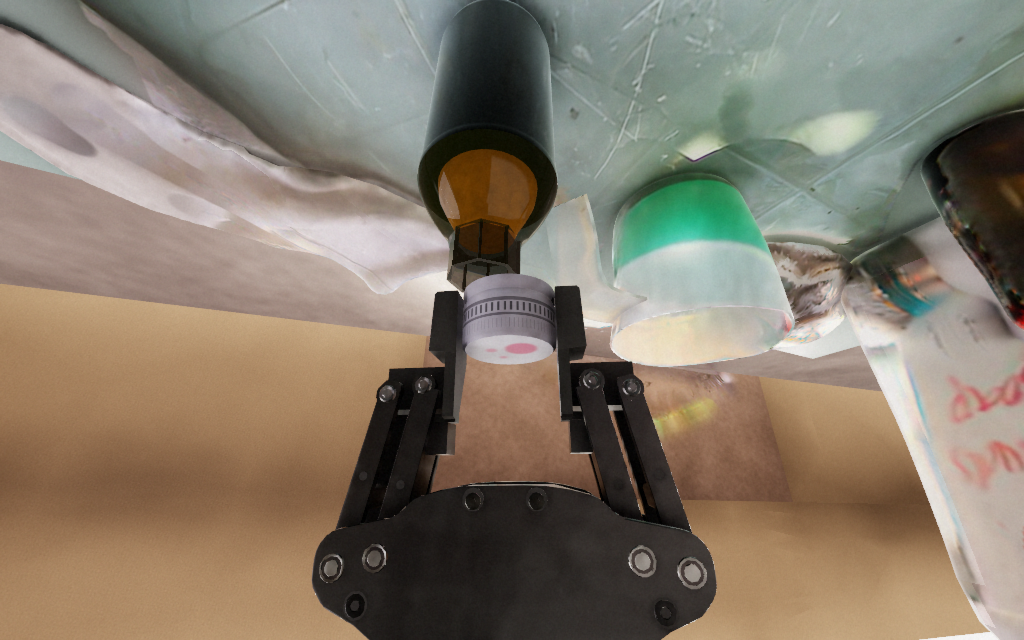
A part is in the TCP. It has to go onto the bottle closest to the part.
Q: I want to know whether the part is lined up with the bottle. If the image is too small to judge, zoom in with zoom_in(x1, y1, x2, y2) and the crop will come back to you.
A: zoom_in(380, 210, 570, 400)
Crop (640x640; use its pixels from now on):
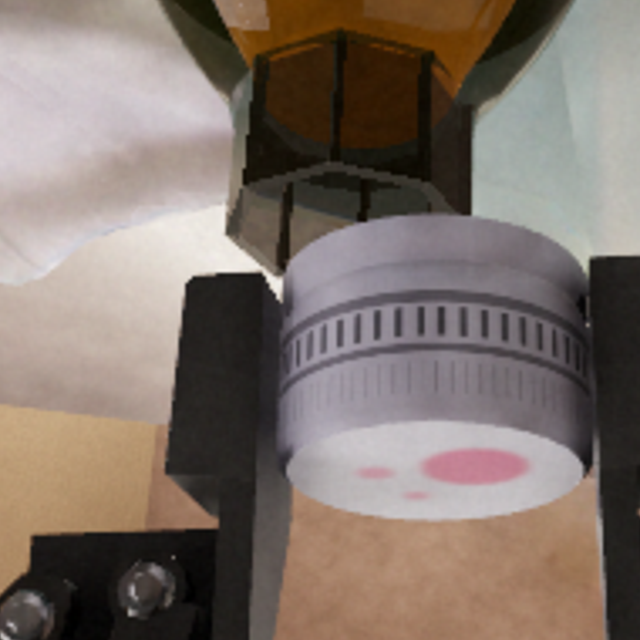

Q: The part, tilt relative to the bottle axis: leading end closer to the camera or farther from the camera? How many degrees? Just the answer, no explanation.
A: Closer, 1.5 deg

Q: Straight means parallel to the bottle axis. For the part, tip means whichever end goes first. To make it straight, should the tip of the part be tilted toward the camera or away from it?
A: The tip should be tilted 1.5° away from the camera.

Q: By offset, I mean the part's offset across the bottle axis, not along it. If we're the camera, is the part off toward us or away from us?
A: away from us

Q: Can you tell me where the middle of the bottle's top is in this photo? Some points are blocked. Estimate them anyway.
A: [348, 234]

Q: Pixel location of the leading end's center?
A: [434, 292]

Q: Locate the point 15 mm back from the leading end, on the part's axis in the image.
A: [435, 439]

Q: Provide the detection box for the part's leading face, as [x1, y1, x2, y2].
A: [281, 213, 588, 355]

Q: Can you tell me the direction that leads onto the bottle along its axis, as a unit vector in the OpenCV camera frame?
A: [0.02, -0.90, 0.43]

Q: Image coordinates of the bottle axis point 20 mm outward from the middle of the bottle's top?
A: [337, 427]

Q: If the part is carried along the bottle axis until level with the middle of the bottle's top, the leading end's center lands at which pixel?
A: [435, 247]

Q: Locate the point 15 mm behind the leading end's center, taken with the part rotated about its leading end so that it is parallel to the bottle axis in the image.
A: [431, 437]
